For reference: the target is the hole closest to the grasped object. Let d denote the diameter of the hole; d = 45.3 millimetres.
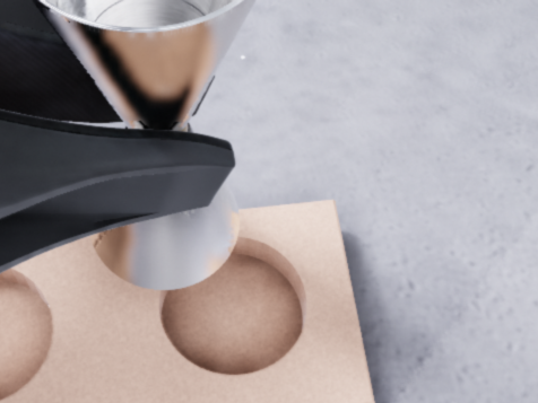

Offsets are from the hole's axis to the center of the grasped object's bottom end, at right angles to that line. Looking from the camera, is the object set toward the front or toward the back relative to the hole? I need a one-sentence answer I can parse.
It is set toward the back.

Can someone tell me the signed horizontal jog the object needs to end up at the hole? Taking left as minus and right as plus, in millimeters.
+19 mm

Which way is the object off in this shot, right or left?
It's off to the left.
